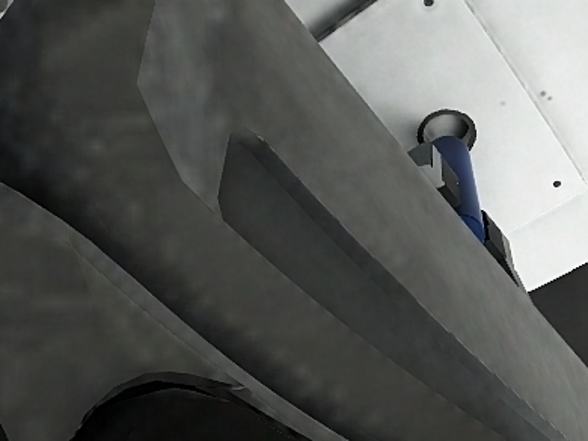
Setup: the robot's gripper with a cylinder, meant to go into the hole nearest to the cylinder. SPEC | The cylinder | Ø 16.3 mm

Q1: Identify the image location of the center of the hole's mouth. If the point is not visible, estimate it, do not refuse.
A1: (447,135)
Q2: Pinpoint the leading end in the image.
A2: (447,155)
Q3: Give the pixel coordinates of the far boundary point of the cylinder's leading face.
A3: (448,174)
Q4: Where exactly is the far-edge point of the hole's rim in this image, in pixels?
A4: (448,155)
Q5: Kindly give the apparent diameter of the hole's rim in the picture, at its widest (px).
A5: 48 px
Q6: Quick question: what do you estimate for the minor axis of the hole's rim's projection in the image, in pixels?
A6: 41 px
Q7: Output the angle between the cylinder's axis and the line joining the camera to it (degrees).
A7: 28°
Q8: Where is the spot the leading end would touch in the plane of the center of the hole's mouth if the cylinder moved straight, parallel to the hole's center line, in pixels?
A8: (446,146)
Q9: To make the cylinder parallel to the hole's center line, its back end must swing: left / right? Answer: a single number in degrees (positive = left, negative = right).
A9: 1
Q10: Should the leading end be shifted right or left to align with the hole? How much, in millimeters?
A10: right, 0.5 mm
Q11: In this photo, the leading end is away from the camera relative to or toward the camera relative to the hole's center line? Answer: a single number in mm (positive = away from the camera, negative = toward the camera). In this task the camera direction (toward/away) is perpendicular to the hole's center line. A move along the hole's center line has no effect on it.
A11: 4.7
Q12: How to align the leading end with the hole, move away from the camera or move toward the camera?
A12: toward
